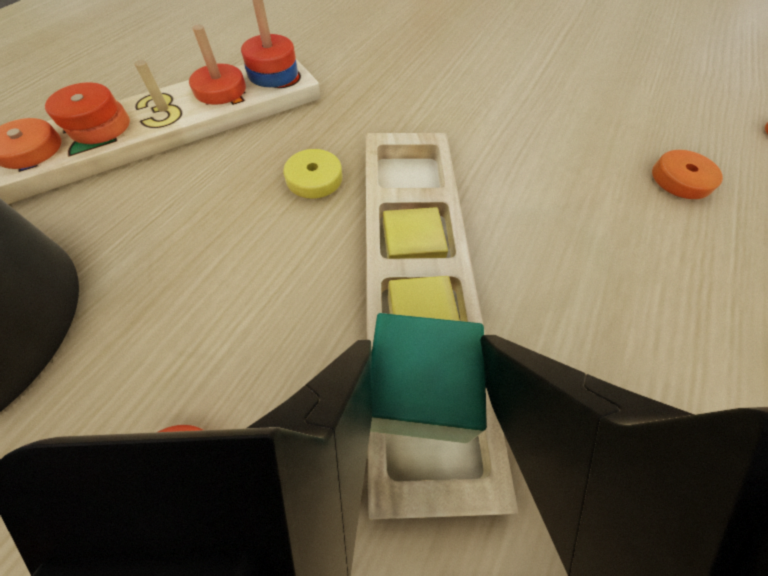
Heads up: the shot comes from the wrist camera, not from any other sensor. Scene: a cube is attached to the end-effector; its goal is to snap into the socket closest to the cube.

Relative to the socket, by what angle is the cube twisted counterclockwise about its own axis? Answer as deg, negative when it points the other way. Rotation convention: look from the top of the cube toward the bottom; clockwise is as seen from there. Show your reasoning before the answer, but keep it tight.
Across its bottom, its midline runs from (372, 383) to (469, 394)
Matched to the socket, that would run from (372, 390) to (468, 387)
So it's rolled about 8° clockwise
So: -8
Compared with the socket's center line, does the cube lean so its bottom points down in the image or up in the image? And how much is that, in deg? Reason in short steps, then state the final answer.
Bottom at (420, 389)
20 mm back along its center line: (426, 370)
If it were straight, that would be at (427, 371)
The difference has a component of 0.3 px up in the image
At about 3.25 px/mm, that's 0.3 / 3.25 = 0.1 mm
Its top leans asin(0.1 / 20) = 0° that way
So: 0°
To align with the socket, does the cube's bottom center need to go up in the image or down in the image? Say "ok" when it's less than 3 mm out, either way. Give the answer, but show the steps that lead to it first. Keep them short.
Bottom at (420, 389), socket at (435, 424)
Gap along the axis ≈ 25.4 mm
Pushed straight in, it lands at (414, 406)
Its miss has a component of 18.4 px up in the image
Scale that way ≈ 2.57 px/mm
Offset = 18.4 / 2.57 = 7.2 mm
So: down
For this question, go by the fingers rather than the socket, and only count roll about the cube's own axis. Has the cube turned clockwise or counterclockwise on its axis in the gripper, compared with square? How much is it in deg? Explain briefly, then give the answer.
Across its bottom, its midline runs from (372, 383) to (469, 394)
Square in the fingers, that would run from (372, 391) to (468, 387)
So it's rolled about 9° clockwise
So: 9° clockwise
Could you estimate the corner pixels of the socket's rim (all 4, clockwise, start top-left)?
(383, 377), (476, 374), (493, 478), (386, 482)
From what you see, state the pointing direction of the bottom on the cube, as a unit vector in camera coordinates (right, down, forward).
[0.00, 0.52, 0.86]
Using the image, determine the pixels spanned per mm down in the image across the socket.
2.6
